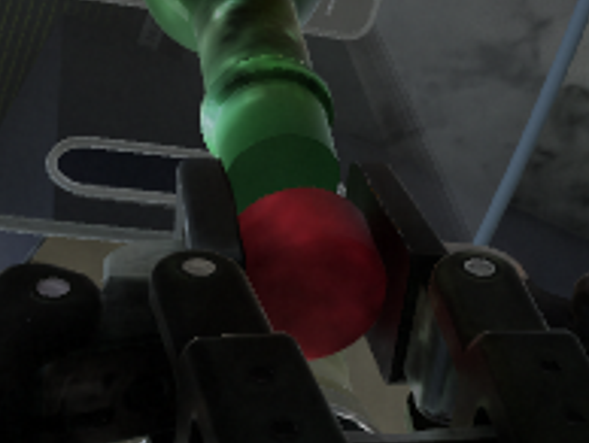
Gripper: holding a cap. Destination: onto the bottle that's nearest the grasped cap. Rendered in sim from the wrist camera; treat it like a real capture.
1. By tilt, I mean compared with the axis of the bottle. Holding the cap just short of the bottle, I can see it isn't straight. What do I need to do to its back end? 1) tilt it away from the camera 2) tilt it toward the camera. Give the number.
1
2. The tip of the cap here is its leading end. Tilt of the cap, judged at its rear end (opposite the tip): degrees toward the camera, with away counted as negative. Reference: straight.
6°
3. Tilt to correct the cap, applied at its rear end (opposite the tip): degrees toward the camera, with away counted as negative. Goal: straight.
-6°
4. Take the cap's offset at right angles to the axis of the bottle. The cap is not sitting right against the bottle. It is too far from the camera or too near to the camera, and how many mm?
Too near to the camera, by 4.7 mm.
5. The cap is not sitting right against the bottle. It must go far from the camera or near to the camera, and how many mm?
Far from the camera, by 4.7 mm.
